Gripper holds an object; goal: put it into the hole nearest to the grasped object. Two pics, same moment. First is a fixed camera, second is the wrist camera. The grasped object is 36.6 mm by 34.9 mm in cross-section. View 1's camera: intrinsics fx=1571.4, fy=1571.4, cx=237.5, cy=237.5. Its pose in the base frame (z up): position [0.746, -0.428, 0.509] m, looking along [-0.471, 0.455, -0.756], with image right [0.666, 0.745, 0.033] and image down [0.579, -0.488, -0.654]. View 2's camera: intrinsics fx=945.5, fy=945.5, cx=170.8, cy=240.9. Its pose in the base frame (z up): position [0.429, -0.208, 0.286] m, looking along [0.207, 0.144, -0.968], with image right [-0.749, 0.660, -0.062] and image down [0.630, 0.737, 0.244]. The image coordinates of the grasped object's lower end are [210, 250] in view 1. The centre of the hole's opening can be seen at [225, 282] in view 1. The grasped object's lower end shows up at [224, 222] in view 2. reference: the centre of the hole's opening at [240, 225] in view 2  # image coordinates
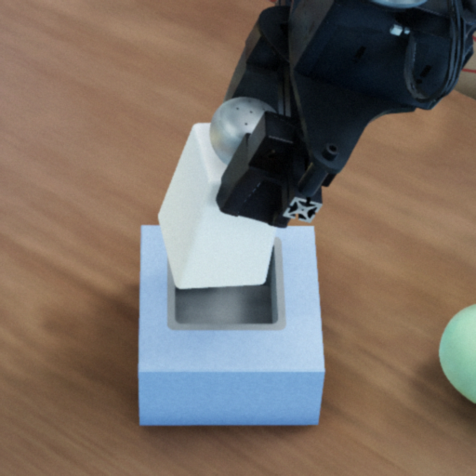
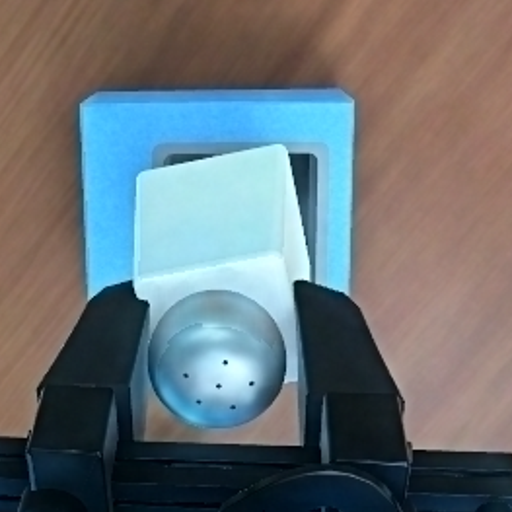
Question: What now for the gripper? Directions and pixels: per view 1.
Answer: Swing the object's rear end 9.8 degrees to the left, pivoting on its leading end. Twist it 11.7 degrees clockwise, as seen from its rear end. Move the object 6.2 mm to the right and 4.3 mm away from the viewer. Then slide it straight in.

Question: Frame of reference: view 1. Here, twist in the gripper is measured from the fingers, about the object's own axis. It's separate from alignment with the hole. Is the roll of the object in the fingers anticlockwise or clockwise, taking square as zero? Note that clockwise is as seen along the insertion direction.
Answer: anticlockwise
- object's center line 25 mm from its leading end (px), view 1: [223, 206]
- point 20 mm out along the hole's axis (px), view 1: [227, 248]
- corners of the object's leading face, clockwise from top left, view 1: [156, 215], [243, 211], [265, 285], [175, 290]
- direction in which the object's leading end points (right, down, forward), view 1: [-0.20, 0.64, 0.74]
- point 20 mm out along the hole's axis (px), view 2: [241, 243]
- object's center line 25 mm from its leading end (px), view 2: [223, 265]
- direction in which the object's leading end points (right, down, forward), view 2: [0.06, -0.41, 0.91]
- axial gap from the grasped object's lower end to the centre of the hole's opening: 23.9 mm
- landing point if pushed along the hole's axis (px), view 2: [225, 202]
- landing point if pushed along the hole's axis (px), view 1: [209, 290]

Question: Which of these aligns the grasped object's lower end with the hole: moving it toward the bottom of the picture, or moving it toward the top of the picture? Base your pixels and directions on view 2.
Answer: down

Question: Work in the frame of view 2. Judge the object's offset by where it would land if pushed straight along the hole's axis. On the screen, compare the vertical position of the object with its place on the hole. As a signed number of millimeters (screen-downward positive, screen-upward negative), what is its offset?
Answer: -6.4 mm
